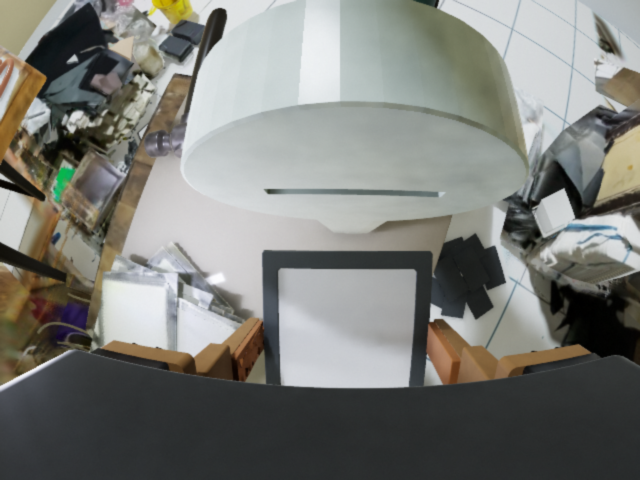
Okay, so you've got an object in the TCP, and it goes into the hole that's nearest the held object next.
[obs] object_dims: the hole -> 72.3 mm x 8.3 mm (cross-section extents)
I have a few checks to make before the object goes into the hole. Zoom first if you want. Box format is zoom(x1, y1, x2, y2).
zoom(150, 100, 530, 480)
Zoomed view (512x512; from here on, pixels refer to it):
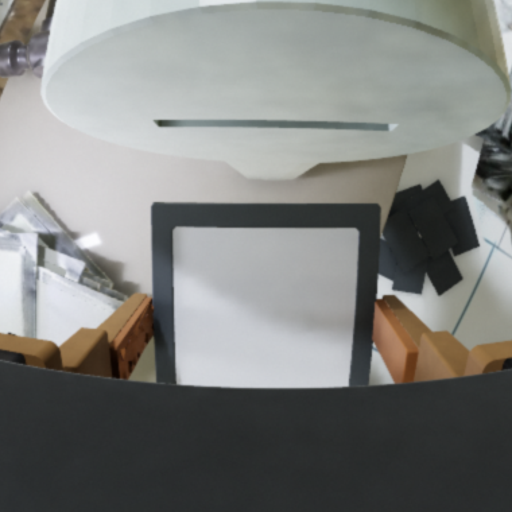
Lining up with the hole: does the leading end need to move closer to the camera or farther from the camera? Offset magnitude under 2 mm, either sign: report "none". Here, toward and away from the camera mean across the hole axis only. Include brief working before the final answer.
Leading end at (266, 203), hole at (276, 124)
Gap along the axis ≈ 23.3 mm
Pushed straight in, it lands at (267, 124)
Its miss has a component of 0.4 px farther from the camera
Scale that way ≈ 0.9 px/mm
Offset = 0.4 / 0.9 = 0.4 mm
Answer: none
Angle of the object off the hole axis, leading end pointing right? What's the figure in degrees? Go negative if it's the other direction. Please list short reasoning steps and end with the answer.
Leading end at (266, 203)
50 mm back along its center line: (263, 365)
If it were straight, that would be at (260, 373)
The difference has a component of 1.9 px right
At about 3.35 px/mm, that's 1.9 / 3.35 = 0.6 mm
Its tail end leans asin(0.6 / 50) = 1° that way, so its leading end points left
Answer: -1
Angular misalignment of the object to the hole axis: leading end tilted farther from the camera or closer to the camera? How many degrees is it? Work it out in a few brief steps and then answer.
If it were straight, the object would be seen about 85° from end-on
It's seen about 93° from end-on
Its tail end leans 93 - 85 = 8° farther from the camera, so its leading end points closer to the camera
Answer: Closer, 8°
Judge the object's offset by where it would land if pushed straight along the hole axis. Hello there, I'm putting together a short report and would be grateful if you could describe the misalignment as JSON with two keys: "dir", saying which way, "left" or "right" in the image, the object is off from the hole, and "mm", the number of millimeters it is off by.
{"dir": "left", "mm": 2.5}
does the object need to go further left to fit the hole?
no
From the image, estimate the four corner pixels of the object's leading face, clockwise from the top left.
(152, 202), (155, 202), (376, 203), (379, 203)
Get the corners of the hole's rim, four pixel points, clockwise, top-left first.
(152, 120), (398, 124), (391, 131), (159, 127)
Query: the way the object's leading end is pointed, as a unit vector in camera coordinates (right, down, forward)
[0.00, -1.00, -0.02]
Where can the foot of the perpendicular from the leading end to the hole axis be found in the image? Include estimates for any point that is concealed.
(275, 203)
